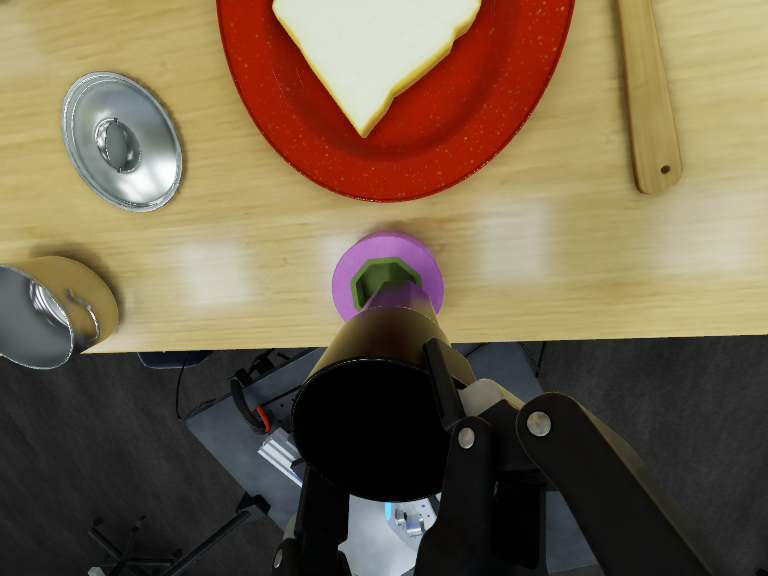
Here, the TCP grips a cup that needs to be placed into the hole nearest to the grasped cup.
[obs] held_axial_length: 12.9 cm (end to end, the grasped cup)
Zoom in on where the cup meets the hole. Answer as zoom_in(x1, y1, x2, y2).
zoom_in(260, 220, 510, 470)
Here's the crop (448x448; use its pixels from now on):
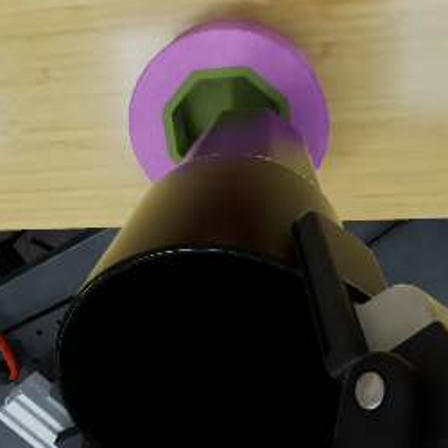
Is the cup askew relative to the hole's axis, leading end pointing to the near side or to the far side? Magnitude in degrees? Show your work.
If it were straight, the cup would be seen about 23° from end-on
It's seen about 24° from end-on
Its back end leans 24 - 23 = 1° to the far side, so its leading end points to the near side
Answer: near side, 1°
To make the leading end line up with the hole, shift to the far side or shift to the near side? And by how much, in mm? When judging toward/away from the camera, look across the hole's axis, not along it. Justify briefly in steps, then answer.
Leading end at (250, 159), hole at (226, 129)
Gap along the axis ≈ 24.1 mm
Pushed straight in, it lands at (252, 140)
Its miss has a component of 5.7 px to the far side
Scale that way ≈ 1.83 px/mm
Offset = 5.7 / 1.83 = 3.1 mm
Answer: near side, 3.1 mm
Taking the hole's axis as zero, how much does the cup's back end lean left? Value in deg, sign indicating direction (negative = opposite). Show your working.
Leading end at (250, 159)
50 mm back along its center line: (242, 213)
If it were straight, that would be at (243, 212)
The difference has a component of 1.4 px left
At about 2.7 px/mm, that's 1.4 / 2.7 = 0.5 mm
Its back end leans asin(0.5 / 50) = 1° that way, so its leading end points right
Answer: 1
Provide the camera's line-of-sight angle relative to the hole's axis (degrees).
21°
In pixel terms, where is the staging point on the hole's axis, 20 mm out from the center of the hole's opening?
(222, 143)
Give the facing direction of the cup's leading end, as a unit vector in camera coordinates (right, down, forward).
[0.11, -0.33, 0.94]
